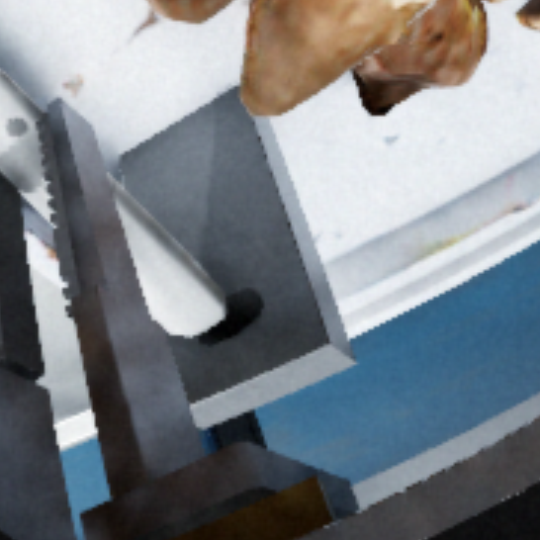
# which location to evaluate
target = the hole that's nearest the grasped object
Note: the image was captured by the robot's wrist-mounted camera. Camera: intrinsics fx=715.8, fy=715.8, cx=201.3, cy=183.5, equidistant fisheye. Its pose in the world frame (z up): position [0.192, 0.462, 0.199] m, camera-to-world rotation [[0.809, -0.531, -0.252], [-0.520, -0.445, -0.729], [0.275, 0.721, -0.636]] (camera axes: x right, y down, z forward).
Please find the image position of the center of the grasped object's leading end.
(208, 323)

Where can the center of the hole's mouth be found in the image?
(228, 316)

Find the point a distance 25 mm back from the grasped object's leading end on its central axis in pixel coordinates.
(158, 275)

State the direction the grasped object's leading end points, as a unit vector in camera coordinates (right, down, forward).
[0.54, 0.64, 0.55]

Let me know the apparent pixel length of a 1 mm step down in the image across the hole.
3.4

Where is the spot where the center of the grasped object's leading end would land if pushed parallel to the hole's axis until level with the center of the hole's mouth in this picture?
(216, 328)

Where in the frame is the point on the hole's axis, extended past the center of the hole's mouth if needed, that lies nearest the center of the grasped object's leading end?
(220, 311)

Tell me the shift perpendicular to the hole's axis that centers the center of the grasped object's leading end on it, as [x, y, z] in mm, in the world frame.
[4.9, 0.0, -1.4]

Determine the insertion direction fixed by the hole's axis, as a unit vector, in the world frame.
[0.00, -1.00, 0.00]

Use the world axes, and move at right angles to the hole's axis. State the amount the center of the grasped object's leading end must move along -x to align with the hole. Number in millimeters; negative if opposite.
-4.9

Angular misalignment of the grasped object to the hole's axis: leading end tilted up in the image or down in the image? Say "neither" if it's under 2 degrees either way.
Down

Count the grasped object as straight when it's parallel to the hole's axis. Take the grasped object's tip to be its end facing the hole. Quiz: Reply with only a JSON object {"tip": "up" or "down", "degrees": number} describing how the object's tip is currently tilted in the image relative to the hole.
{"tip": "down", "degrees": 10}

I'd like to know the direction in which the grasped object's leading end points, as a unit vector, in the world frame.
[-0.04, -0.96, 0.26]

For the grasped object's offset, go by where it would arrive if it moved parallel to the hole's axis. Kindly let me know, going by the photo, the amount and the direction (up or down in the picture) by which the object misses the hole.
Down, 4.8 mm

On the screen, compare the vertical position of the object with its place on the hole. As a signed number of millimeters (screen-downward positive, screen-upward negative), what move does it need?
-4.8 mm

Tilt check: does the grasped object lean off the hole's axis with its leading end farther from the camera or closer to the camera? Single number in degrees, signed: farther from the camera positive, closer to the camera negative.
-11

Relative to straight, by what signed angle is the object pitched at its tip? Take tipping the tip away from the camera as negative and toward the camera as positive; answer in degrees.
+11°

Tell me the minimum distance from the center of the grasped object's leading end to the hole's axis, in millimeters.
5.1
